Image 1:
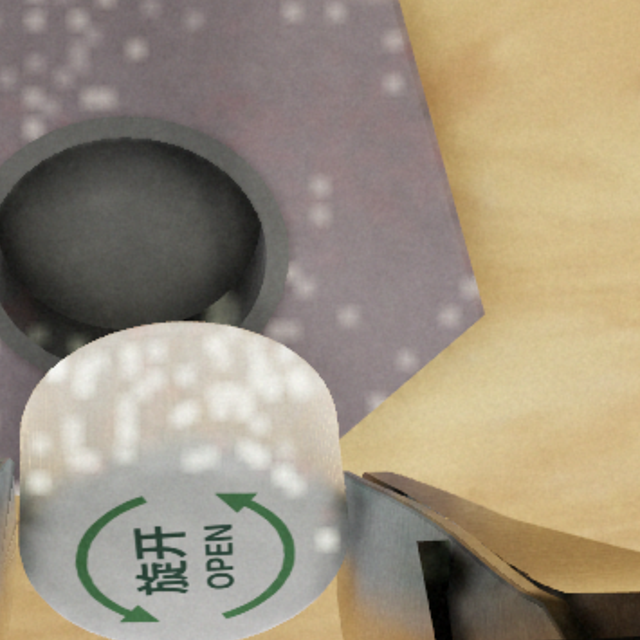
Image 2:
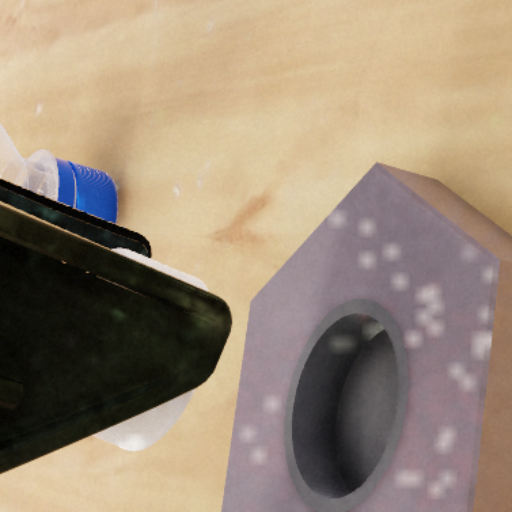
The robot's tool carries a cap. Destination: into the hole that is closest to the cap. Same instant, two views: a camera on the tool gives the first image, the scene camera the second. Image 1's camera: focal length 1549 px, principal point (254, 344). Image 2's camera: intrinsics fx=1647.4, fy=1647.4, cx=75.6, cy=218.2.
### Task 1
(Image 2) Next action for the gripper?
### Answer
Swing the cap's tail end 9° down in the image, pivoting on its leading end. Shift the cap 5.2 mm toward the camera. Then slide it straight in.
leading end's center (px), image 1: (179, 435)
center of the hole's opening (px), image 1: (128, 261)
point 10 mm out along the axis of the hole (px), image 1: (127, 311)
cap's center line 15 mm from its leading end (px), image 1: (186, 558)
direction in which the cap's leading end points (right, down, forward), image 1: [-0.07, -0.70, 0.71]
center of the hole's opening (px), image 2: (342, 405)
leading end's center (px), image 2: (160, 362)
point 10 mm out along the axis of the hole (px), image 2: (292, 394)
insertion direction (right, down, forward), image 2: [0.90, 0.23, 0.37]
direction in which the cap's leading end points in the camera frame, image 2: [0.85, 0.37, 0.37]
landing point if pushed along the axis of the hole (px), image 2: (326, 399)
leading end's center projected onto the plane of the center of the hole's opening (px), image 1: (173, 256)
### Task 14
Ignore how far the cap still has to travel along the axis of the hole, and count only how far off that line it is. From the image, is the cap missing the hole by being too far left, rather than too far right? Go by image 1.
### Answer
No
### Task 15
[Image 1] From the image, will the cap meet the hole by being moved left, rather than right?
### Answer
Yes
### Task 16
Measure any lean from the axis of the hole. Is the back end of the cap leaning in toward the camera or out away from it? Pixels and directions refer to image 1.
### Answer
away
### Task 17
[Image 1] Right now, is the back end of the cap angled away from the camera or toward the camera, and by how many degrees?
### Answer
Away from the camera, 9 degrees
